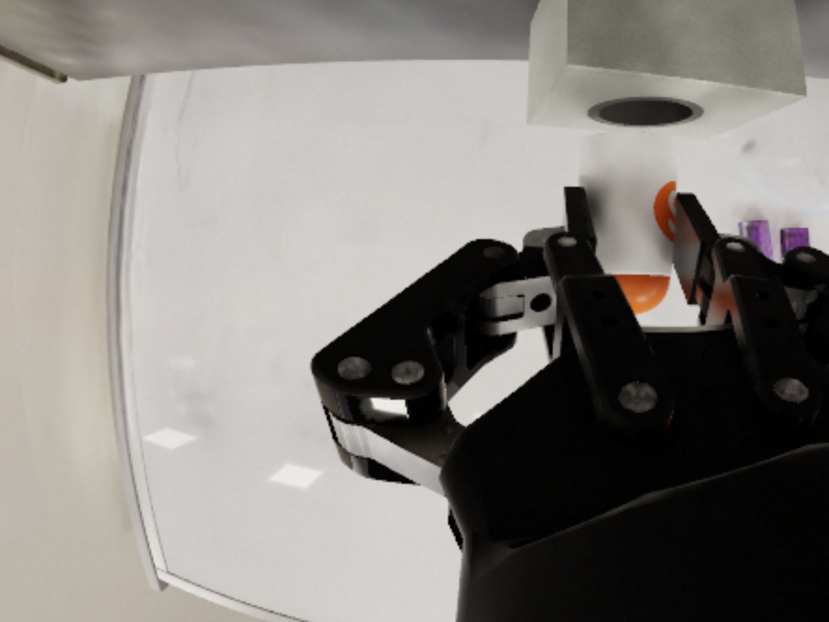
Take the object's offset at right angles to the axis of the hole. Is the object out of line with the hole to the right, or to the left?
left

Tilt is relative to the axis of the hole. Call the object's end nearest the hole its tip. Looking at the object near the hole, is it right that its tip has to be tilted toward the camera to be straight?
Yes

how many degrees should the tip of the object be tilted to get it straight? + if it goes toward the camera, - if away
+5°

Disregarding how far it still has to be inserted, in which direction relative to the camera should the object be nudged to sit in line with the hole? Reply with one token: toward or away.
away

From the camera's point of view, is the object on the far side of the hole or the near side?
The near side
